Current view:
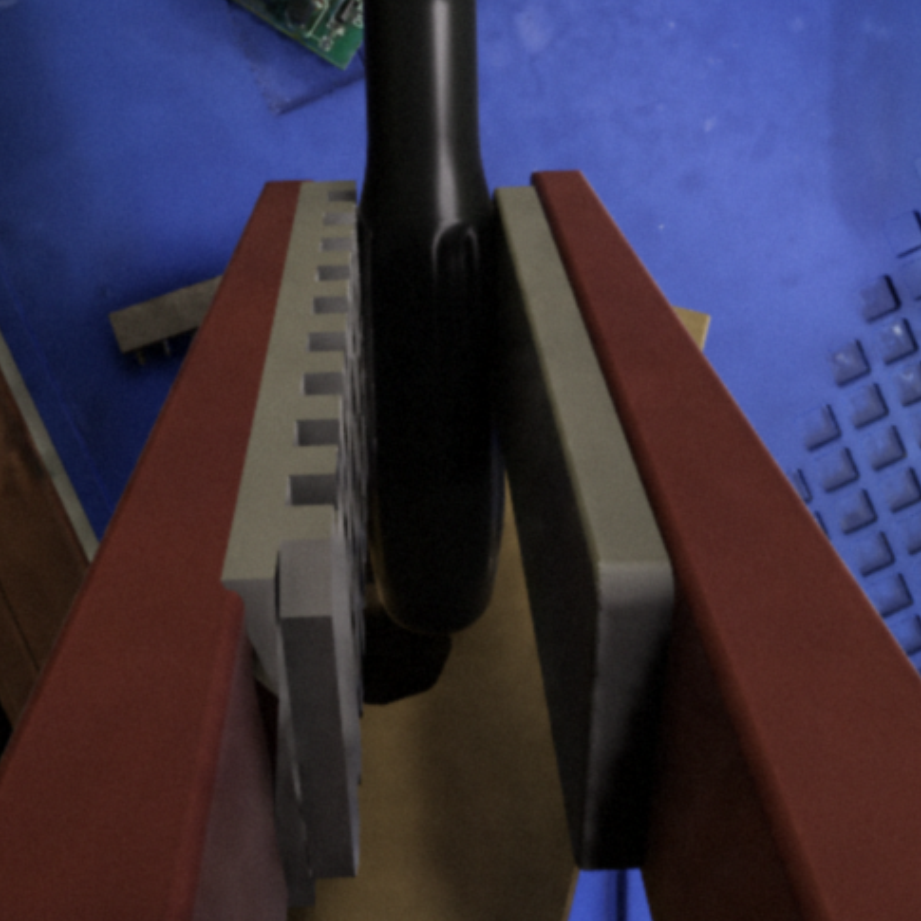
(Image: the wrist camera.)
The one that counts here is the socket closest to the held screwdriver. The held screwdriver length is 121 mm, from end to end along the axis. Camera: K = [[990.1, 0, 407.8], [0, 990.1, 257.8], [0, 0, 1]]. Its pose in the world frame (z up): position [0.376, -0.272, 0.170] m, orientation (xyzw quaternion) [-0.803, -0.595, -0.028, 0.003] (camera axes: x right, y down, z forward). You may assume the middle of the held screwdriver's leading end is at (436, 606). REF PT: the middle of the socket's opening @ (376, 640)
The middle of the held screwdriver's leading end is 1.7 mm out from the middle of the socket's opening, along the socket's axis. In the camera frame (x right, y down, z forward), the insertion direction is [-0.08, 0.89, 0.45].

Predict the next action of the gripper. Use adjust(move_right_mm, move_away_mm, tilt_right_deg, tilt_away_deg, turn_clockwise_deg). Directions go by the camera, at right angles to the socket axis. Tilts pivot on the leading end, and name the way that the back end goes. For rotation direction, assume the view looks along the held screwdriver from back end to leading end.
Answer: adjust(-4.9, -2.9, 7, -3, 0)
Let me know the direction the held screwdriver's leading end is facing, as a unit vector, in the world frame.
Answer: [0.91, -0.22, -0.36]
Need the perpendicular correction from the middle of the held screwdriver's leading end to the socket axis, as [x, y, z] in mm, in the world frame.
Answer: [-0.8, -5.2, 2.2]
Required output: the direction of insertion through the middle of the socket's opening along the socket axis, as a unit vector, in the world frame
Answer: [0.85, -0.32, -0.43]
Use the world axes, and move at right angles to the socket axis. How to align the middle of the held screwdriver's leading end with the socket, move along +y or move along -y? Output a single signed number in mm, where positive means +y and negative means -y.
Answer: -5.2
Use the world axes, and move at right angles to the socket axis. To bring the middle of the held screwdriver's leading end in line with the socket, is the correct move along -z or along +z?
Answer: +z
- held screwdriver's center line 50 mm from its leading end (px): (420, 20)
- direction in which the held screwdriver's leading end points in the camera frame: [0.03, 0.92, 0.39]
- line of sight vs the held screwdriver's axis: 48°
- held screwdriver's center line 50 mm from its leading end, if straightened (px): (506, 33)
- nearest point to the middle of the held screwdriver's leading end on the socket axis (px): (377, 625)
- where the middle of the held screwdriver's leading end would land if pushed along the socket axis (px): (435, 620)
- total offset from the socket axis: 5.7 mm
